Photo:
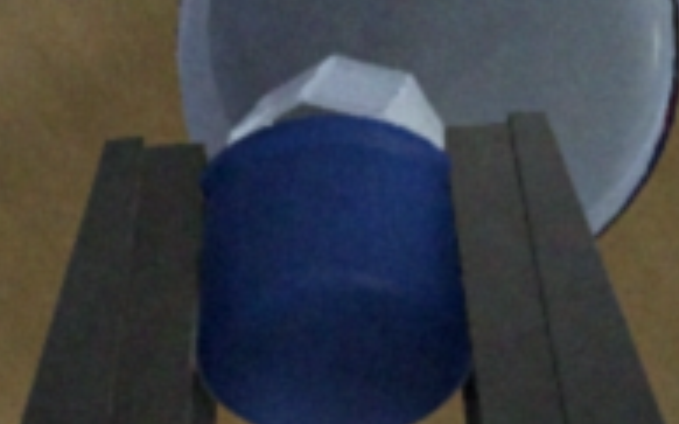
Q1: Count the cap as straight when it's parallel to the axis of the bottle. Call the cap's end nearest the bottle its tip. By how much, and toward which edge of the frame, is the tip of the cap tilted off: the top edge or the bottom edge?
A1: 28.0° toward the top edge
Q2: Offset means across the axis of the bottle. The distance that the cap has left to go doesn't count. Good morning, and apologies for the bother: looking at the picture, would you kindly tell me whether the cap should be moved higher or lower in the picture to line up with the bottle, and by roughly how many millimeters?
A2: Lower, by 0.7 mm
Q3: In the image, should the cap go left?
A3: Yes
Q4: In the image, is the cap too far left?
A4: No
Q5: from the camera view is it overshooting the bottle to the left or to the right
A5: to the right
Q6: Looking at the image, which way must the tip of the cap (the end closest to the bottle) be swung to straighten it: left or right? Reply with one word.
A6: right
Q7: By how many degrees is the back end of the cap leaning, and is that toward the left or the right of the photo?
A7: 12.8°, toward the right.
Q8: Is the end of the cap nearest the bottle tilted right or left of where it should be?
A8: left
